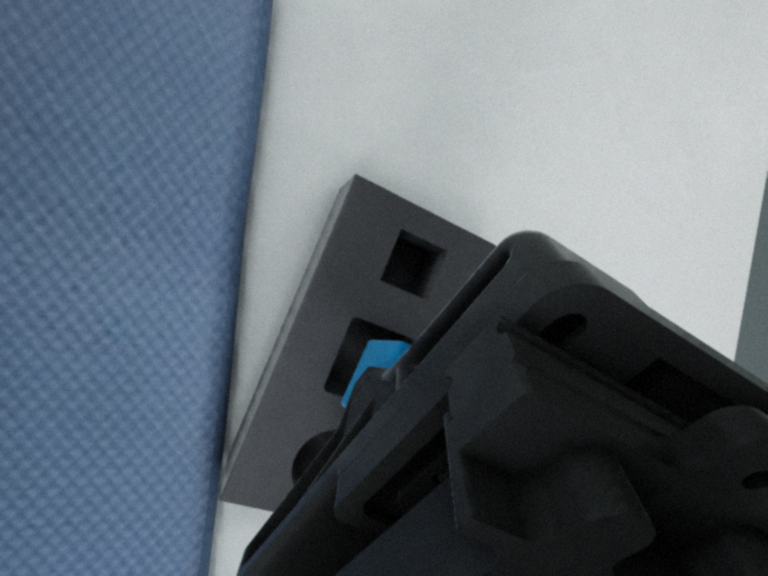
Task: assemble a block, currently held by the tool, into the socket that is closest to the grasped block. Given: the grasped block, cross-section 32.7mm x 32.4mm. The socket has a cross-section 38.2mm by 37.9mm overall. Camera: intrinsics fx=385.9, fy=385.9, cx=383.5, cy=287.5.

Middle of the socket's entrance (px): (373, 365)
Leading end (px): (385, 385)
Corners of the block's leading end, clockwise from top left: (369, 338), (427, 367), (401, 432), (339, 404)
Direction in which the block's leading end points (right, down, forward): [-0.33, 0.13, 0.93]
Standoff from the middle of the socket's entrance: 11 mm
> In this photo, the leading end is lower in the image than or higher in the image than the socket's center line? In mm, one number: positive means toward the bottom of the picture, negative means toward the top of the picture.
7
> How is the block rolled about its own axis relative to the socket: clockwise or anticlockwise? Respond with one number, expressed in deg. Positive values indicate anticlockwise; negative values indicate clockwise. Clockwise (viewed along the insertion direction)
-6
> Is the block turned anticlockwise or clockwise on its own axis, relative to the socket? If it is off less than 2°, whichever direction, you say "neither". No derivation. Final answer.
Clockwise
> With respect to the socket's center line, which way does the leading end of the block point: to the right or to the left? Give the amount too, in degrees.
Left, 3°
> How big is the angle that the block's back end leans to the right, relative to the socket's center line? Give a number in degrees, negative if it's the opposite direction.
3
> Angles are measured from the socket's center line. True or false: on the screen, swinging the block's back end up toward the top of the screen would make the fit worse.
True
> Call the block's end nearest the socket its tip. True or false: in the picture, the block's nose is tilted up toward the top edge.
False
